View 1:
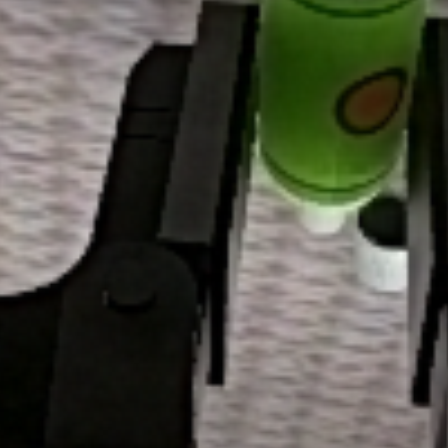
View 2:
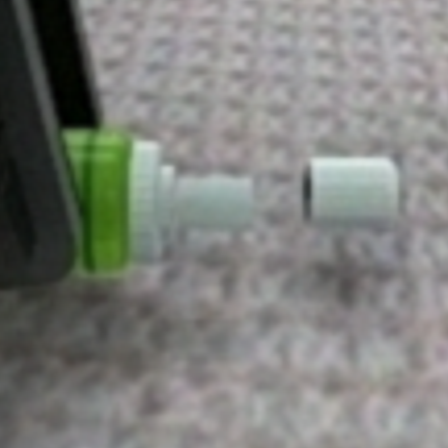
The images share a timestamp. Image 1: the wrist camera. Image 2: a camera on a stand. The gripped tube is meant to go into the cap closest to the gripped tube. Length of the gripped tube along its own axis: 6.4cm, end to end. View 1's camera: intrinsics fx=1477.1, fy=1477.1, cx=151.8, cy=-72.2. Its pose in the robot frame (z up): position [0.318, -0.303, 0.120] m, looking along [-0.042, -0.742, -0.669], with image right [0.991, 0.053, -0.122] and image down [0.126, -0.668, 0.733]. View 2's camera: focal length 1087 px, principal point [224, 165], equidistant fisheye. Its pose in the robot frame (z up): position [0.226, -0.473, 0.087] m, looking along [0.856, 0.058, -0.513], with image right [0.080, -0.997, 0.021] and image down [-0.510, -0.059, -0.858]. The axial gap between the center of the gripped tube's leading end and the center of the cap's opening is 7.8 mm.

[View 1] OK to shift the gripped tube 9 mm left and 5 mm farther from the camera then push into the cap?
No. That move goes the wrong way. Shift the gripped tube 9 mm right and 5 mm farther from the camera. Then guide it straight in.
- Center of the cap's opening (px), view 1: [392, 221]
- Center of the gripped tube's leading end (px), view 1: [321, 213]
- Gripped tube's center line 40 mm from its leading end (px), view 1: [341, 16]
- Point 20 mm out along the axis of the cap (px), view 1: [405, 137]
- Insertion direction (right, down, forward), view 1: [0.04, 0.68, 0.74]
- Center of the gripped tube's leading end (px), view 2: [251, 204]
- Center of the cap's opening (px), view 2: [307, 193]
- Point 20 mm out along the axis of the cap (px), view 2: [154, 191]
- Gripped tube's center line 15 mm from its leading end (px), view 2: [127, 203]
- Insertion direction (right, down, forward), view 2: [1.00, 0.01, 0.02]
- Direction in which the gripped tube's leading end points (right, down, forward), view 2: [1.00, 0.01, 0.01]
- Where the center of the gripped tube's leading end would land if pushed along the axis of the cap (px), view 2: [315, 205]
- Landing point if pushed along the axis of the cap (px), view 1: [318, 244]
